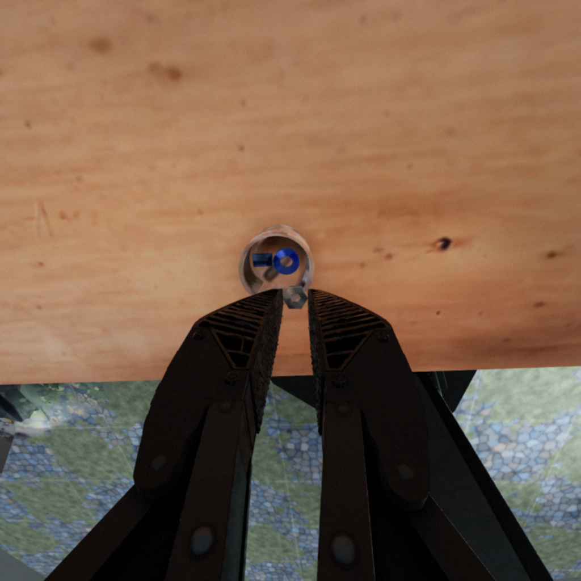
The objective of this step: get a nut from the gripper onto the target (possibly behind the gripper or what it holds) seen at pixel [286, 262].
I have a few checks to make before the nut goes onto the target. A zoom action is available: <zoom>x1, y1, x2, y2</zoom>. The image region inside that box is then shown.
<zoom>230, 220, 340, 330</zoom>
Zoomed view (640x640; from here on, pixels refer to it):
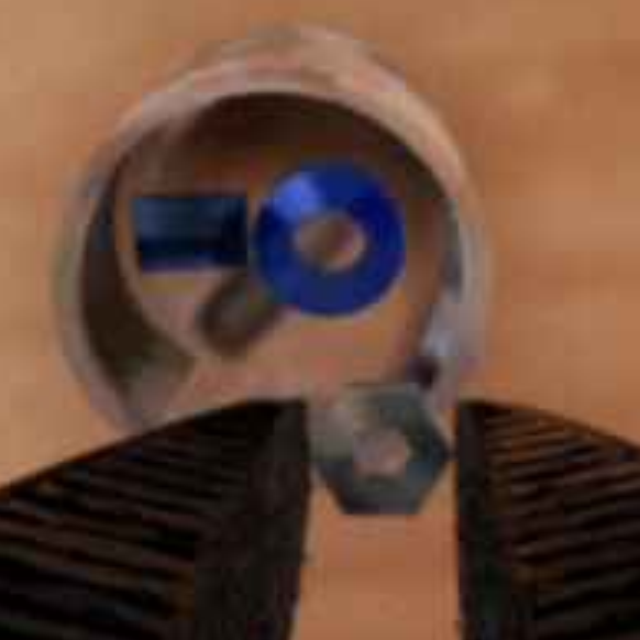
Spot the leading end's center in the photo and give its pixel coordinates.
[382, 442]
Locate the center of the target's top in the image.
[327, 246]
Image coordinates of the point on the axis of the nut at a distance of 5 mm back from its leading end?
[380, 455]
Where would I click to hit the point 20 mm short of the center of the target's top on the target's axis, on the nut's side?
[311, 311]
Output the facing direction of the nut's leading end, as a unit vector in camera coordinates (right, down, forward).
[0.05, -0.20, 0.98]
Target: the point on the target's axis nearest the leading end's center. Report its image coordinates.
[306, 330]
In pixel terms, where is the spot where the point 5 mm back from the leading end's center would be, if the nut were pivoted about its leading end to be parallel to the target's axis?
[380, 465]
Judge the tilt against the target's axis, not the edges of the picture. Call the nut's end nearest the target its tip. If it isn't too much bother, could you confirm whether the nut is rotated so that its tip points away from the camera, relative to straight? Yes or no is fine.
Yes
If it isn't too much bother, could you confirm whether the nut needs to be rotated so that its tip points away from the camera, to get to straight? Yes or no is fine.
No
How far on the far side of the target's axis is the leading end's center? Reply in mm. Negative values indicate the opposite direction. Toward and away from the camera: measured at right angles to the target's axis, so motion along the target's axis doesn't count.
10
